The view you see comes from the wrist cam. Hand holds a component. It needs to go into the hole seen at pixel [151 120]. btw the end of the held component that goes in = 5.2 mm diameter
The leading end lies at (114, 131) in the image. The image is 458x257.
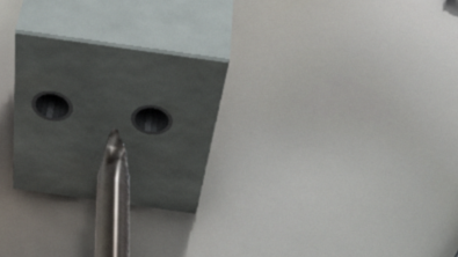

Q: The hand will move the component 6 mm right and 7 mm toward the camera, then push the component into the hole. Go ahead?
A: Not yet. That move goes the wrong way. Swing the component's rear end 6° left and 4° away from the camera, pivoting on its leading end. Move the component 6 mm right and 7 mm away from the camera. Then slide it straight in.
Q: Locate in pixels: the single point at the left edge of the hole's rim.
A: (134, 117)
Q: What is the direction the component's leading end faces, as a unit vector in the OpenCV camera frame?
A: [0.01, -0.69, 0.73]
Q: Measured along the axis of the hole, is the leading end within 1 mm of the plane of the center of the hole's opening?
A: no
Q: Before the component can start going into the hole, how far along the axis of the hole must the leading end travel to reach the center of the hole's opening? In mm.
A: 11 mm
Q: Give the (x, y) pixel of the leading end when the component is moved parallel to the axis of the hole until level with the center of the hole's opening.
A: (121, 86)
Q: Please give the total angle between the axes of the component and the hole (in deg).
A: 7°
